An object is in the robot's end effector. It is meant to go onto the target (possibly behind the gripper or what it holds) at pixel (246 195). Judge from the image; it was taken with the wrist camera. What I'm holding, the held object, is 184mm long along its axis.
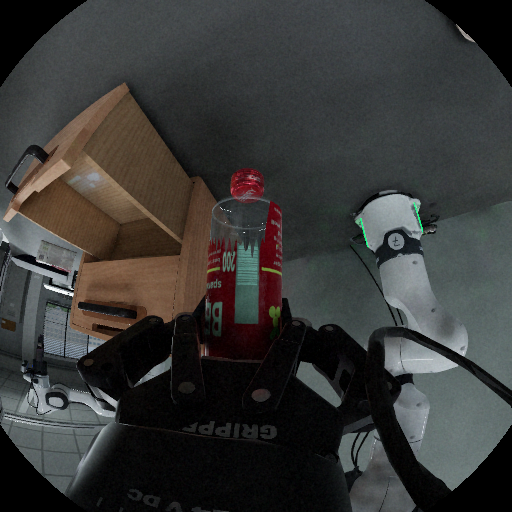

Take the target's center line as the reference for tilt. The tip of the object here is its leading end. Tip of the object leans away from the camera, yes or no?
No

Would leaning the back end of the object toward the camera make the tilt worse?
No

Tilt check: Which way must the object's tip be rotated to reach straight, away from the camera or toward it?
The tip must be rotated 5° away from the camera.
